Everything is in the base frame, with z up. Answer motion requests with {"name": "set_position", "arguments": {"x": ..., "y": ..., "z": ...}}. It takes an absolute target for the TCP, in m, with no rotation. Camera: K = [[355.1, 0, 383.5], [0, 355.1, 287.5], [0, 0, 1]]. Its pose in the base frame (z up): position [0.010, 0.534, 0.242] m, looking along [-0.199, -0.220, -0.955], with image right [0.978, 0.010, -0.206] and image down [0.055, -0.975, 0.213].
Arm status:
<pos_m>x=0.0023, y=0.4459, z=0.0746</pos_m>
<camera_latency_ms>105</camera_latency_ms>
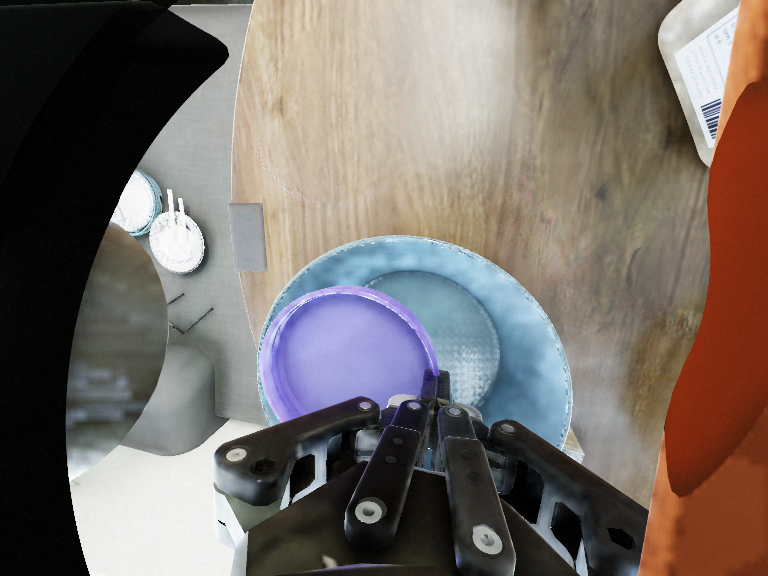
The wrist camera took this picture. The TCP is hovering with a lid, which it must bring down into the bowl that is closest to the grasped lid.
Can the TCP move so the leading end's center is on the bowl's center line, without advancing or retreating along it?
{"name": "set_position", "arguments": {"x": 0.0274, "y": 0.4298, "z": 0.0746}}

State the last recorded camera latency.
105 ms

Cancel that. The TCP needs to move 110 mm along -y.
{"name": "set_position", "arguments": {"x": 0.0023, "y": 0.3359, "z": 0.0746}}
